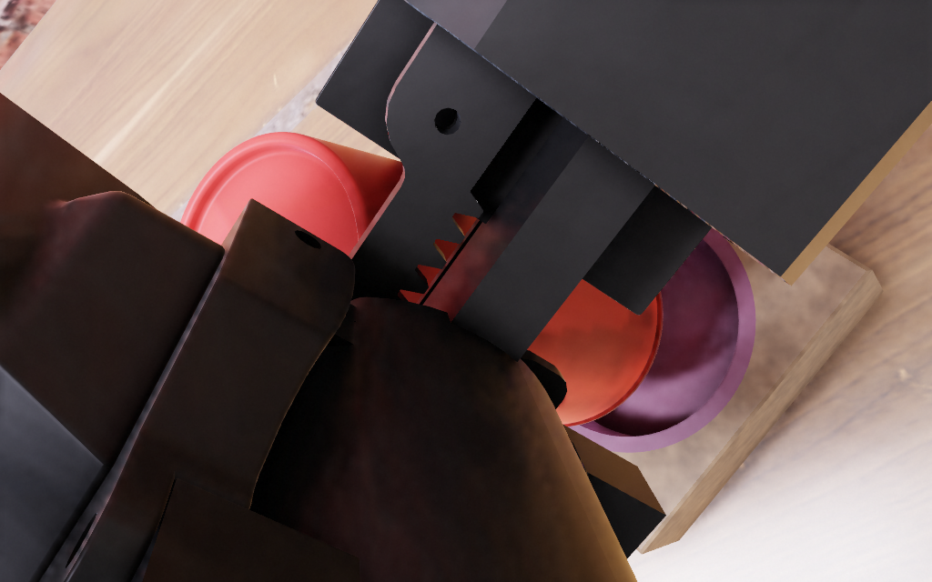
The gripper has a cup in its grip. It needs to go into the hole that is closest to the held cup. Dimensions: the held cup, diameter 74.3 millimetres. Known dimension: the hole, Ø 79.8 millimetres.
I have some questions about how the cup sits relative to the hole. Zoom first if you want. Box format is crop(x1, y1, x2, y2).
crop(380, 112, 850, 582)
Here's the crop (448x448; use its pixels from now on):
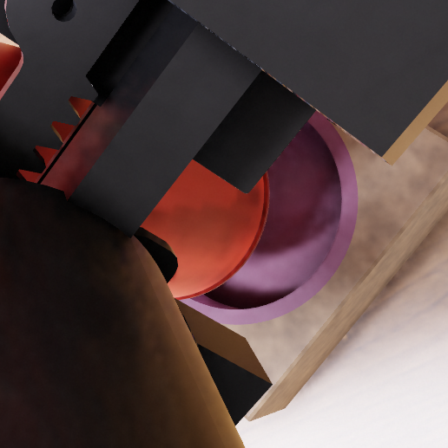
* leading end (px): (167, 194)
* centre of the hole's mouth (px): (231, 201)
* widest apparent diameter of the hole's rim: 214 px
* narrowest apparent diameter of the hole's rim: 202 px
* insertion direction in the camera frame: [0.54, 0.16, 0.83]
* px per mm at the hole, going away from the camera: 2.5
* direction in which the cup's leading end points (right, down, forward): [0.50, 0.10, 0.86]
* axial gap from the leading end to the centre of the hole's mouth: 24.0 mm
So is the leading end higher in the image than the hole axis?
no
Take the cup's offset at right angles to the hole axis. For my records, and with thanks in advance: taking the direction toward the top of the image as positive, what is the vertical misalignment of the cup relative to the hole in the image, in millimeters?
-4.8 mm
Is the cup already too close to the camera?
No
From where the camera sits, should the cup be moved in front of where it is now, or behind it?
in front
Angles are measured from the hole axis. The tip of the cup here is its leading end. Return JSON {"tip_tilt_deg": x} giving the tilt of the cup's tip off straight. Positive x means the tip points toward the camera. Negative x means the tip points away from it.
{"tip_tilt_deg": -3}
